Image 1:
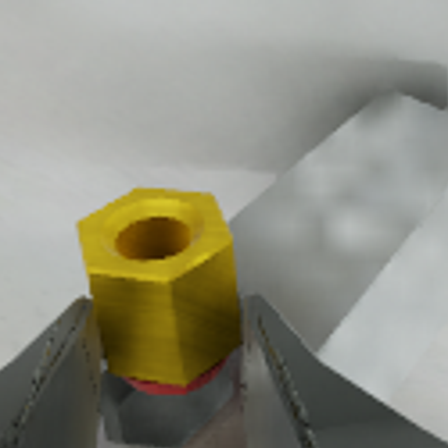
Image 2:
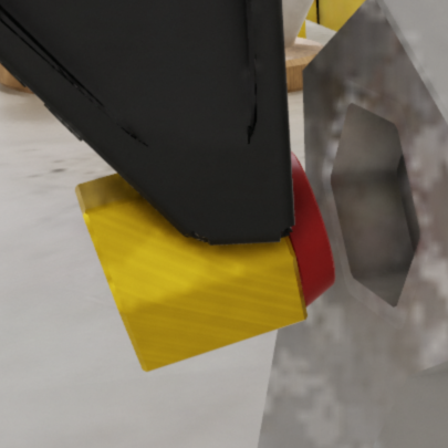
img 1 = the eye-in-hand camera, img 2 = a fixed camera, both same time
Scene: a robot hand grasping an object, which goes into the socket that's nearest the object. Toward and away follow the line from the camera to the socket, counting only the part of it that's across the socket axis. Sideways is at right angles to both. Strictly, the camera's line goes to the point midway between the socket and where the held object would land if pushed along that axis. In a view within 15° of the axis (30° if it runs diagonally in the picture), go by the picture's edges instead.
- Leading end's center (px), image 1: (172, 357)
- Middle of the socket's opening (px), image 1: (162, 386)
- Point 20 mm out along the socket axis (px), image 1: (117, 321)
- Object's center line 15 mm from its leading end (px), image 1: (161, 289)
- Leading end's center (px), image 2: (311, 217)
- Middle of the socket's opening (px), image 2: (372, 205)
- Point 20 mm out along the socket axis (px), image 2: (224, 221)
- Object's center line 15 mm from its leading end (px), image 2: (200, 251)
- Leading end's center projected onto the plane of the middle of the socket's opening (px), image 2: (359, 211)
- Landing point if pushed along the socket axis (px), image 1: (186, 378)
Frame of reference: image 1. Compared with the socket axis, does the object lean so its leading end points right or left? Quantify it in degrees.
17° left
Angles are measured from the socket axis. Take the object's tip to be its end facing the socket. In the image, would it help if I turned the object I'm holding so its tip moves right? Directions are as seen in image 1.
Yes
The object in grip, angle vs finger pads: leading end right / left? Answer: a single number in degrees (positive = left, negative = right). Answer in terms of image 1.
-5
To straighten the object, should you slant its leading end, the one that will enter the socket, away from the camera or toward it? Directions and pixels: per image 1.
away
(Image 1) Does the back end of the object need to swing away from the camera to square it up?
No
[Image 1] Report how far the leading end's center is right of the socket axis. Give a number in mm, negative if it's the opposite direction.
4
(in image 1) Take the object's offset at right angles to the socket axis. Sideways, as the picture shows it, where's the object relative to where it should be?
Too far right
